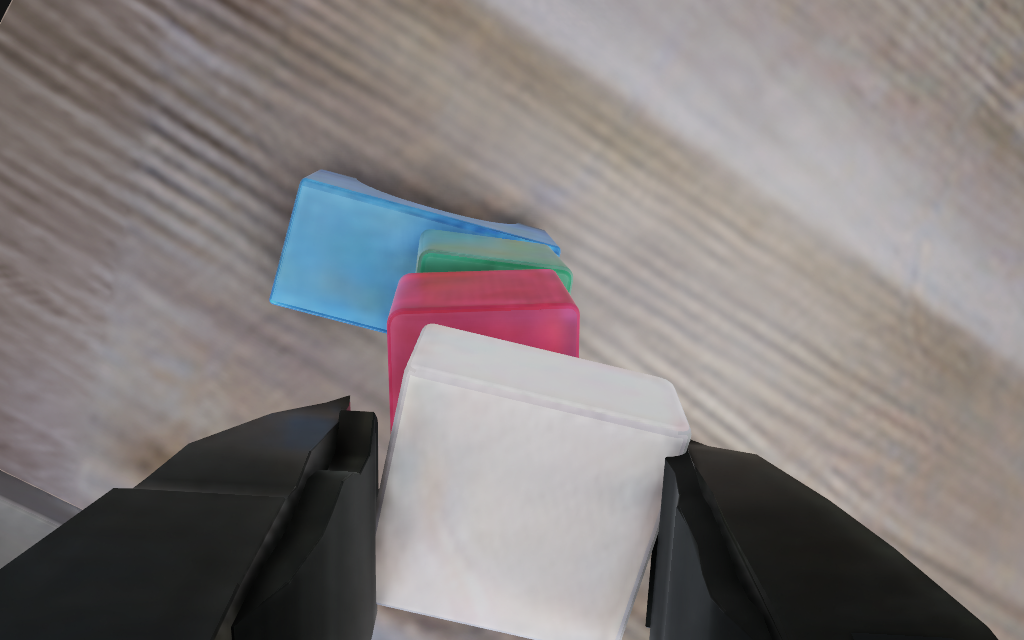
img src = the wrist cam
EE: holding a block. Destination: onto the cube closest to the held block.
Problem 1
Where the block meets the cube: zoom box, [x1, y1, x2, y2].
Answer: [350, 70, 830, 550]
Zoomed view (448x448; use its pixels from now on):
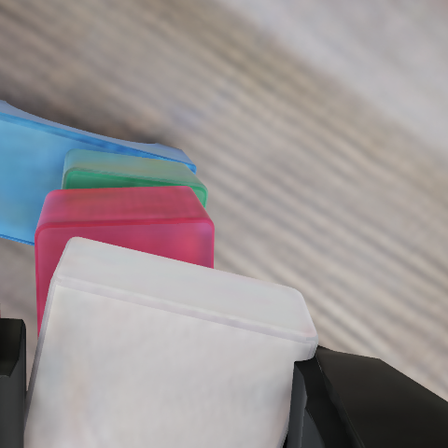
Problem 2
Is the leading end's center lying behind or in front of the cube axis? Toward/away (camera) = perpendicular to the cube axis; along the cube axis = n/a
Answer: In front
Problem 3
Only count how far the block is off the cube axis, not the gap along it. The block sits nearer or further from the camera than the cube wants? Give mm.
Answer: Nearer, 1.5 mm.
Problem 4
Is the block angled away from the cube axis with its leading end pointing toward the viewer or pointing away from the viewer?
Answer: Toward
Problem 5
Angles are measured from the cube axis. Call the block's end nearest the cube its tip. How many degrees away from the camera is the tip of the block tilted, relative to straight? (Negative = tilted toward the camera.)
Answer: -3°
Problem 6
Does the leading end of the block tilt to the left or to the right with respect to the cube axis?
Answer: Right
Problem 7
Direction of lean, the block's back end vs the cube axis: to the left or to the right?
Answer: Left
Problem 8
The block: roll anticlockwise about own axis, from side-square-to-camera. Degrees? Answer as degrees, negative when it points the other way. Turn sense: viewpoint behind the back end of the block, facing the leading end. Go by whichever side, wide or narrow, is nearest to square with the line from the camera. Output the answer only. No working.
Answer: -11
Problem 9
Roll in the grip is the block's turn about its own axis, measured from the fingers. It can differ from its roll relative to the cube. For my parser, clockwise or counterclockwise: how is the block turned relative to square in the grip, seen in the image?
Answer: clockwise
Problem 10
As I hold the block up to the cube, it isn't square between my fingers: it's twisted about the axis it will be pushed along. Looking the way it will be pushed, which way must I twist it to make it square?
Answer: Counterclockwise
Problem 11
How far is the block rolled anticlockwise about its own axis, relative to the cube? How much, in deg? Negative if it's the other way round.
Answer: -13
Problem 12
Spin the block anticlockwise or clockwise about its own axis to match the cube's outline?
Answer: Anticlockwise
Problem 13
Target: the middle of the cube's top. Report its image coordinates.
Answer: (126, 310)
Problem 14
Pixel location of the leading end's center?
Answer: (159, 359)
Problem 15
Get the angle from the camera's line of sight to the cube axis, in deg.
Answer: 20°
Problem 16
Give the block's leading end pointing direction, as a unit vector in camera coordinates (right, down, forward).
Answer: [0.04, -0.31, 0.95]
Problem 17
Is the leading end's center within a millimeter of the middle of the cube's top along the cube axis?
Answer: No
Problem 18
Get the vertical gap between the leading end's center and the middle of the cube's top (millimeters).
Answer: 25.7 mm
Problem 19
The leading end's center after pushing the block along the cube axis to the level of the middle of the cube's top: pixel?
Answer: (144, 297)
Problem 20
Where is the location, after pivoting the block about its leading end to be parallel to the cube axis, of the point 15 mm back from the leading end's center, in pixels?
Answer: (173, 412)
